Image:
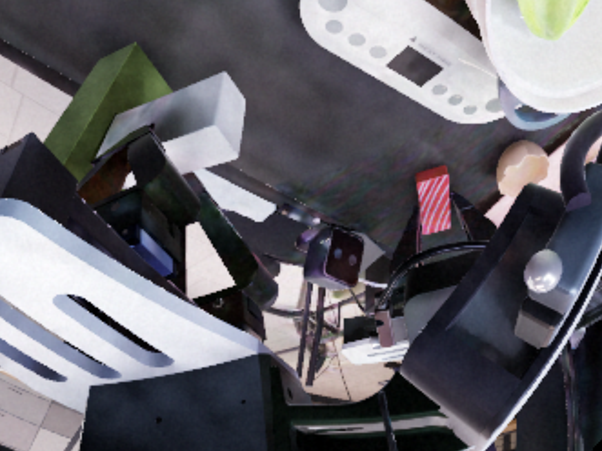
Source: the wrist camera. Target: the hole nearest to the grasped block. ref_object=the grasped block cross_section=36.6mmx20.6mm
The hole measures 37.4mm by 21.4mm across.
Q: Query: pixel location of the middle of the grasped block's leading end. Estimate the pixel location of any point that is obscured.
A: x=115, y=152
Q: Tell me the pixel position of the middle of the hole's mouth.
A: x=115, y=149
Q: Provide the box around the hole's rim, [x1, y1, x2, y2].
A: [89, 112, 138, 189]
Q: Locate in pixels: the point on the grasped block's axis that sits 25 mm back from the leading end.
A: x=153, y=139
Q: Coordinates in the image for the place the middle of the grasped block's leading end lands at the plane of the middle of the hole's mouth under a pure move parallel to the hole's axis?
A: x=114, y=152
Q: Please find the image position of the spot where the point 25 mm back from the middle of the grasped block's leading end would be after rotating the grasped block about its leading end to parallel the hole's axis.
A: x=153, y=140
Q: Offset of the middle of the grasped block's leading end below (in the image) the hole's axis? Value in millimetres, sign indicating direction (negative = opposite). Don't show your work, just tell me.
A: 1.2
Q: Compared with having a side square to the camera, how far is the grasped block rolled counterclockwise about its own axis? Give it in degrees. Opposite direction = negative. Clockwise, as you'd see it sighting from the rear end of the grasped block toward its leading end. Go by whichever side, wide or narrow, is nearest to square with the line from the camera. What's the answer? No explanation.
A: 36
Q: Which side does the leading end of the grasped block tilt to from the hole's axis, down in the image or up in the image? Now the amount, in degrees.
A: 1° down
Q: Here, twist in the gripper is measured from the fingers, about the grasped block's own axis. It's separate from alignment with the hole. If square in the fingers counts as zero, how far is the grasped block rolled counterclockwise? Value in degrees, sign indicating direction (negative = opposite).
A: 2
